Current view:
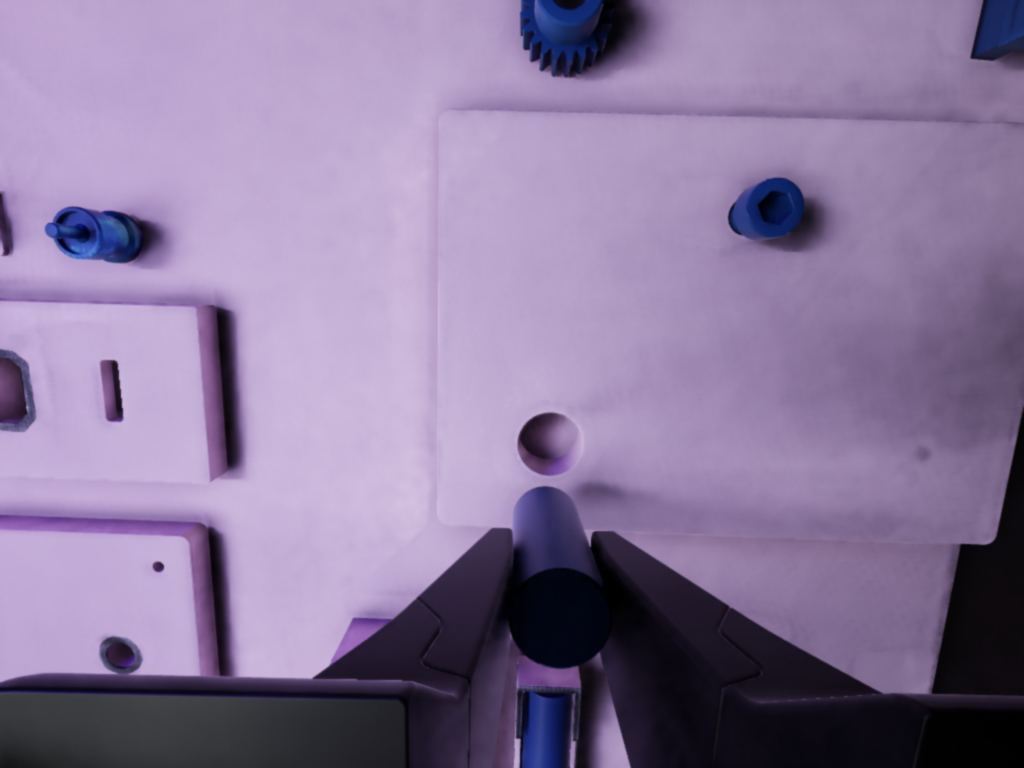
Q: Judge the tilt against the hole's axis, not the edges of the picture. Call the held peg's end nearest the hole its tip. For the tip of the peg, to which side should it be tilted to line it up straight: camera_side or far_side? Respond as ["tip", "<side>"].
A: ["tip", "camera_side"]
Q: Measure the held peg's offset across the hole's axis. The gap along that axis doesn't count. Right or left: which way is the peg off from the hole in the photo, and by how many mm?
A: Left, 3.6 mm
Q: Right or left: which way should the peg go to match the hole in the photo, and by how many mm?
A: Right, 3.6 mm
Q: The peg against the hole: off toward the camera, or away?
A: away
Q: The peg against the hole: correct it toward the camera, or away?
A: toward the camera
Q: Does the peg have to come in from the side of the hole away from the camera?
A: Yes
